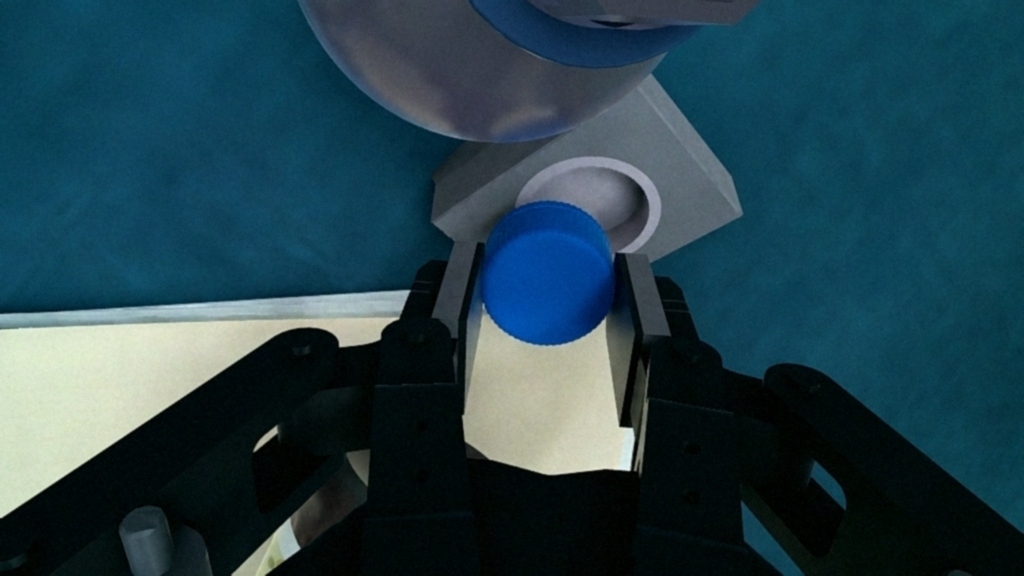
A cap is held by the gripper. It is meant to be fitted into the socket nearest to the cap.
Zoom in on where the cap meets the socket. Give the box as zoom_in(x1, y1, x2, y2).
zoom_in(260, 50, 640, 430)
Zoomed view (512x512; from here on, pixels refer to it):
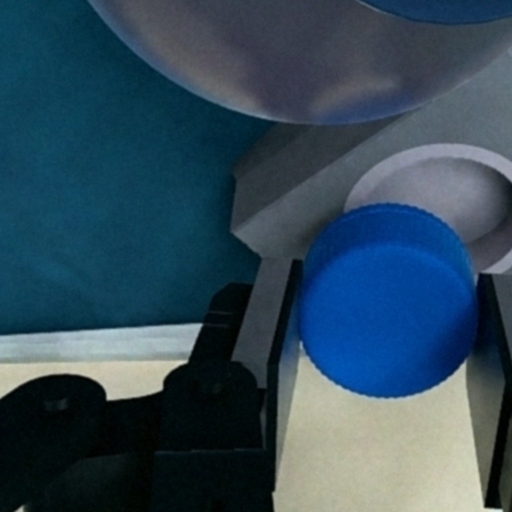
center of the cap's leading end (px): (387, 281)
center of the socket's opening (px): (440, 223)
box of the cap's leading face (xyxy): [302, 201, 472, 353]
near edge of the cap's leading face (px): (381, 202)
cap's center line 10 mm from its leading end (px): (387, 307)
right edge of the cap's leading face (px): (472, 275)
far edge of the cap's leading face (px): (392, 353)
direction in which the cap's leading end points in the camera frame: [0.04, -0.50, 0.87]
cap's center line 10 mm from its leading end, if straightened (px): (388, 321)
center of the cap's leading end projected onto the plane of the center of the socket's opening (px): (385, 225)
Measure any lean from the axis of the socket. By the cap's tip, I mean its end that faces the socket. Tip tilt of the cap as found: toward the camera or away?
As found, the tip is tilted 18° away from the camera.
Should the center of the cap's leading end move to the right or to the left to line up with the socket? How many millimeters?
10 mm right
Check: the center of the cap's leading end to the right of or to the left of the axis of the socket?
left
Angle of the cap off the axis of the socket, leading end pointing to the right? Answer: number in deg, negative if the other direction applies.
0
